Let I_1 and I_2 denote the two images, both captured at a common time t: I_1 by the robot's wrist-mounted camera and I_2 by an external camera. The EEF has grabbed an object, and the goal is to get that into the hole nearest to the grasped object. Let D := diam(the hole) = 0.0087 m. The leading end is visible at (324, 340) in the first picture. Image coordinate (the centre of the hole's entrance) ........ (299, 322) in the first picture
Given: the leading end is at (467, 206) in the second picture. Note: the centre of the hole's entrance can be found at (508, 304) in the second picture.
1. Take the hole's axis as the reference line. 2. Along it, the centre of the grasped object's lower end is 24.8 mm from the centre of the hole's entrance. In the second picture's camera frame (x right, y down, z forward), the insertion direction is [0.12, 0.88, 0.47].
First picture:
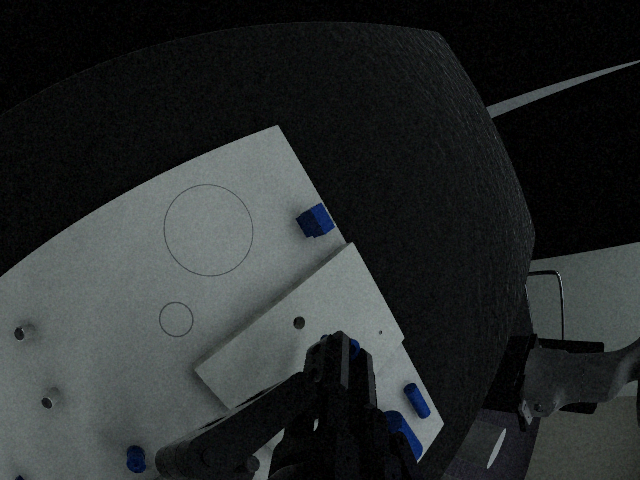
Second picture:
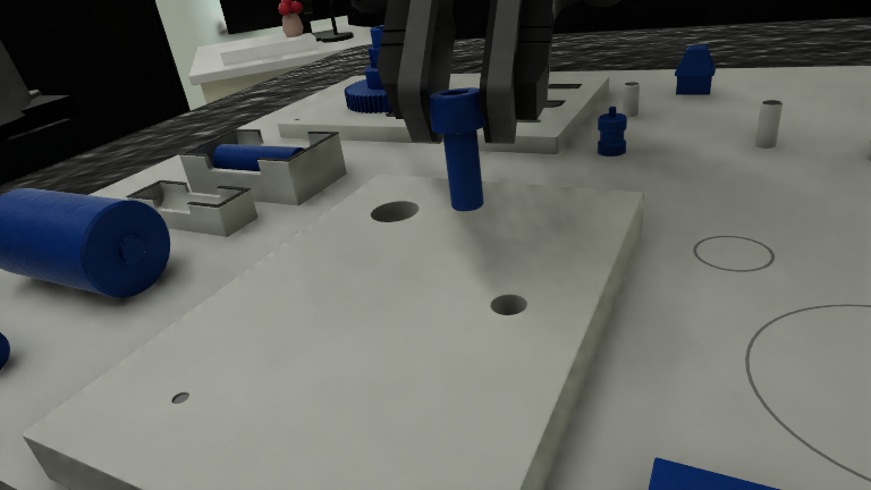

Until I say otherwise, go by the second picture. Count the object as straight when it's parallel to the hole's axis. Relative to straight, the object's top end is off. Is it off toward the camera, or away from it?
away
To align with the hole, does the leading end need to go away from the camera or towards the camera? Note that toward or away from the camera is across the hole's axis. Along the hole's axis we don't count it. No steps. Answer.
Towards
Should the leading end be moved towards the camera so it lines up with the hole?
Yes
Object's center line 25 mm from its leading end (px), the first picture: (349, 349)
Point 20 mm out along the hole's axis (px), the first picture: (315, 325)
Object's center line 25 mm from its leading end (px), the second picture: (456, 100)
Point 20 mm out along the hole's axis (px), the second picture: (503, 232)
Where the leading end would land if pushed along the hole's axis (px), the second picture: (476, 293)
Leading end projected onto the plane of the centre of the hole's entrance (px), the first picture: (304, 335)
